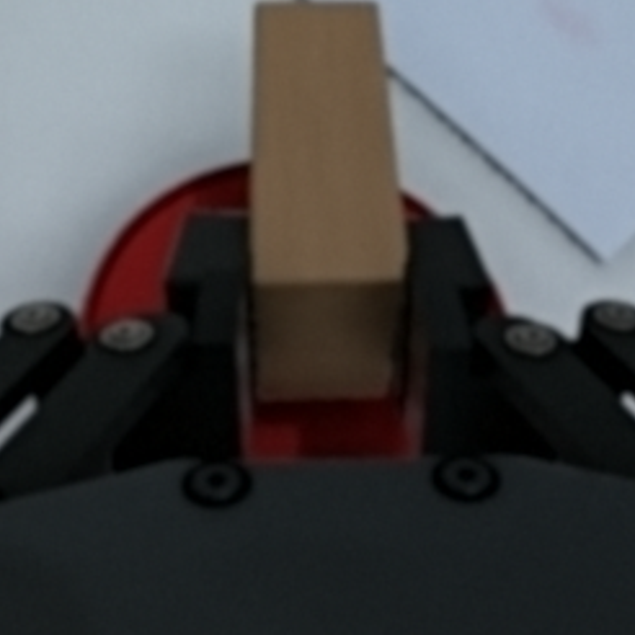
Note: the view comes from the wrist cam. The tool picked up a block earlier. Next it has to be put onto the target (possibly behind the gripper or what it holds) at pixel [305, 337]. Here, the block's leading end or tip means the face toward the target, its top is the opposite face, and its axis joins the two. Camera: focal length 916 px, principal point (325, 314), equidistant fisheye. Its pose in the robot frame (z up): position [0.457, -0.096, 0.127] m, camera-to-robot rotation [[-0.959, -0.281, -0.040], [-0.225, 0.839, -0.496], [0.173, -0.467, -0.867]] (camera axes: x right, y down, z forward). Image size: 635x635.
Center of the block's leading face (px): (316, 258)
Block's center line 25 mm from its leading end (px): (321, 144)
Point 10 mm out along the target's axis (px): (317, 303)
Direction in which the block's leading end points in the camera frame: [-0.03, 0.50, 0.87]
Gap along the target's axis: 3.1 mm
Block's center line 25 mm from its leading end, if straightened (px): (350, 151)
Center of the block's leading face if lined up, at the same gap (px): (308, 327)
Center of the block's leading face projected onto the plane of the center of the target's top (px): (313, 269)

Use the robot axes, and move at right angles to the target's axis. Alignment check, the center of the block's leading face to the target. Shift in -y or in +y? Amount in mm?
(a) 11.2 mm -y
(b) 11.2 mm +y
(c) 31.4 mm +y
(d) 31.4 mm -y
b

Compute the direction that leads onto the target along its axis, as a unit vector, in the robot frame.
[0.00, 0.00, -1.00]

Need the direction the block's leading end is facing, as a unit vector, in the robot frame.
[-0.14, 0.00, -0.99]

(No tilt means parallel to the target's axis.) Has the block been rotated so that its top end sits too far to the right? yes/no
no

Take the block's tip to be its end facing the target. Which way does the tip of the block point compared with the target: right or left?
Right

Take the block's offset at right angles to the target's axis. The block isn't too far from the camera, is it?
Yes, it is.

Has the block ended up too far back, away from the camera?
Yes

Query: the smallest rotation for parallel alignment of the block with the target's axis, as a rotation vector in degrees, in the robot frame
[0, -8, 0]

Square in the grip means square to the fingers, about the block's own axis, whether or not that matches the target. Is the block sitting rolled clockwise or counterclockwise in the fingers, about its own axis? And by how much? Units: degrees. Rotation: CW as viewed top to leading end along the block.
Counterclockwise, 1°

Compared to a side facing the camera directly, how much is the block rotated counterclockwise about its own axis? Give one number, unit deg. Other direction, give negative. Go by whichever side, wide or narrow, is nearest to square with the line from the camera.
4
